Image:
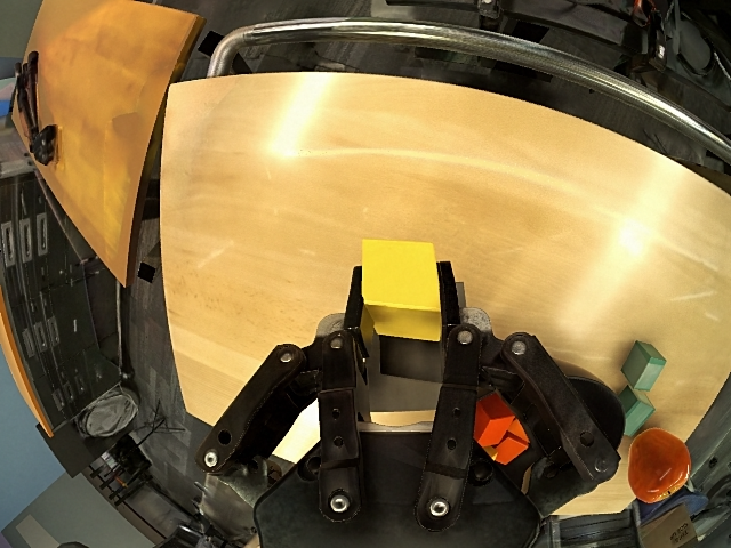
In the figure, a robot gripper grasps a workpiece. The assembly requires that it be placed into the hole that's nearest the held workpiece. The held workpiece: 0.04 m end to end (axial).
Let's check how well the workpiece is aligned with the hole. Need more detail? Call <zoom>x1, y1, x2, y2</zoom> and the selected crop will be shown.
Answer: <zoom>280, 180, 510, 410</zoom>
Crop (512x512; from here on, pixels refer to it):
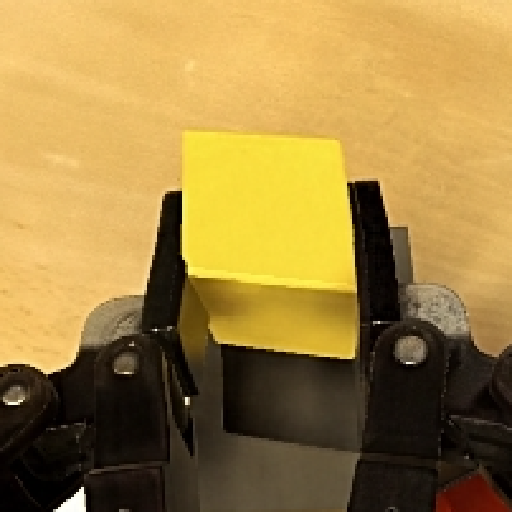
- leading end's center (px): (281, 286)
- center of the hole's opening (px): (292, 370)
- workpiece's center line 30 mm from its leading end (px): (269, 226)
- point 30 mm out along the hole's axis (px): (303, 340)
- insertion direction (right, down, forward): [0.07, 0.41, 0.91]
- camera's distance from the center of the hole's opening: 16.8 cm
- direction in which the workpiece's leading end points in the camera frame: [0.19, 0.49, 0.85]
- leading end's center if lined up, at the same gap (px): (294, 365)
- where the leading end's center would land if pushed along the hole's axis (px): (279, 293)
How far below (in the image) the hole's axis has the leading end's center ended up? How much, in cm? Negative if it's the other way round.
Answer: -1.93
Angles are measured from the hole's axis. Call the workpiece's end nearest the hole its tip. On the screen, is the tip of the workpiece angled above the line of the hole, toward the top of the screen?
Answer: No
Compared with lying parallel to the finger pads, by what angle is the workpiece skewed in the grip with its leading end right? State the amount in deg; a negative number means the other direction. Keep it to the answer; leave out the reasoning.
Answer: 0
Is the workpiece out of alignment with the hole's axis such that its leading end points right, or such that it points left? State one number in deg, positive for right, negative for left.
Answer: 7
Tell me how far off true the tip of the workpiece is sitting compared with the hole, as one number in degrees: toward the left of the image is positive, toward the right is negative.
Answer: -7°
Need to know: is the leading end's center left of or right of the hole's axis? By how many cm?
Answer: left, 0.24 cm
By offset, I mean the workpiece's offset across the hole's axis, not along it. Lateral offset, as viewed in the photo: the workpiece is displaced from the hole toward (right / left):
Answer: Left
